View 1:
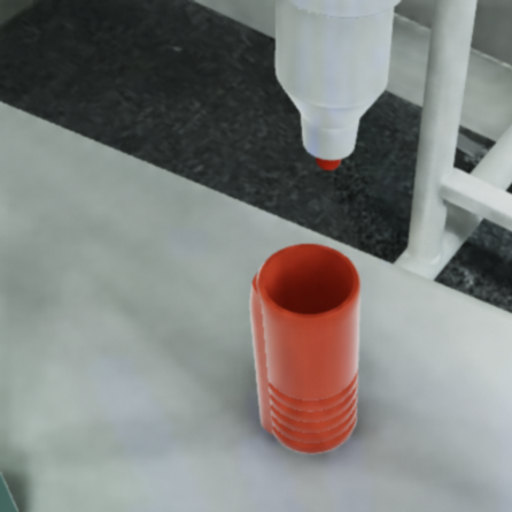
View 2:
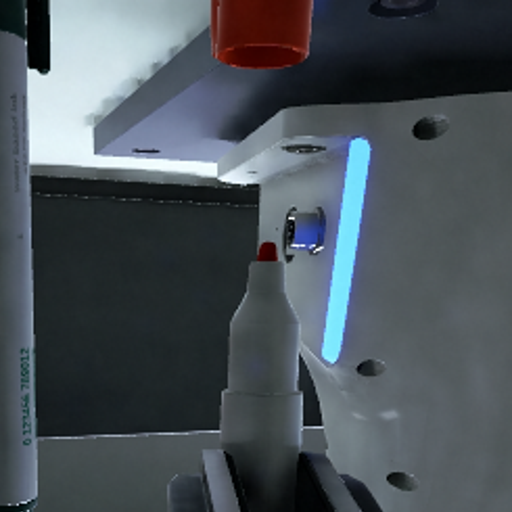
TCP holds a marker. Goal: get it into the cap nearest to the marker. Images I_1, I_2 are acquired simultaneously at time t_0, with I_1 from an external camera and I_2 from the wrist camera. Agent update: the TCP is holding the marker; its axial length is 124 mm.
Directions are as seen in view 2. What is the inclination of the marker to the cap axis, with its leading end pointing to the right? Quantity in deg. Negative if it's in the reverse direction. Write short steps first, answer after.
Leading end at (268, 241)
50 mm back along its center line: (258, 483)
If it were straight, that would be at (254, 478)
The difference has a component of 4.0 px to the right
At about 4.55 px/mm, that's 4.0 / 4.55 = 0.9 mm
Its tail end leans asin(0.9 / 50) = 1° that way, so its leading end points to the left
So: -1
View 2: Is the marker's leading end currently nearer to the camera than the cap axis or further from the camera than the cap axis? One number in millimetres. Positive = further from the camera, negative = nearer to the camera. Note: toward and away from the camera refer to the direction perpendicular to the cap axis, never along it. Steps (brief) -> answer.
View 2: leading end at (268, 241), cap at (261, 56)
View 1: leading end at (327, 166), cap at (309, 280)
Let g be the gap along the axis, d the offset away from view 2's camera, and s the offset to the right in view 2
s ≈ 3.2 mm
In view 2 it looks 31.9 mm out along the axis: 0.97 g + 0.23 d = 31.9
In view 1 it looks 16.2 mm out along the axis: 0.64 g - 0.77 d - 0.08 s = 16.2
Solving: g = 31.7 mm, d = 5.0 mm
So: 5.0
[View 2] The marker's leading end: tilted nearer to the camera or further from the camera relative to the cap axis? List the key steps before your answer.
If it were straight, the marker would be seen about 88° from end-on
It's seen about 84° from end-on
Its tail end leans 88 - 84 = 4° nearer to the camera, so its leading end points further from the camera
So: further
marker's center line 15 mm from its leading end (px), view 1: (331, 79)
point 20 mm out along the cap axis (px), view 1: (308, 196)
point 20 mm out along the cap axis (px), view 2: (255, 176)
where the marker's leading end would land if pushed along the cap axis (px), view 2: (278, 63)
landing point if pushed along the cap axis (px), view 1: (326, 305)
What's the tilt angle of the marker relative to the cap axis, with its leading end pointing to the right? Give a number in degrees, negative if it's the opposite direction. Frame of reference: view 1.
-1
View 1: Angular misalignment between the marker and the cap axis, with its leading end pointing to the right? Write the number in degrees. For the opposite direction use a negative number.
-1
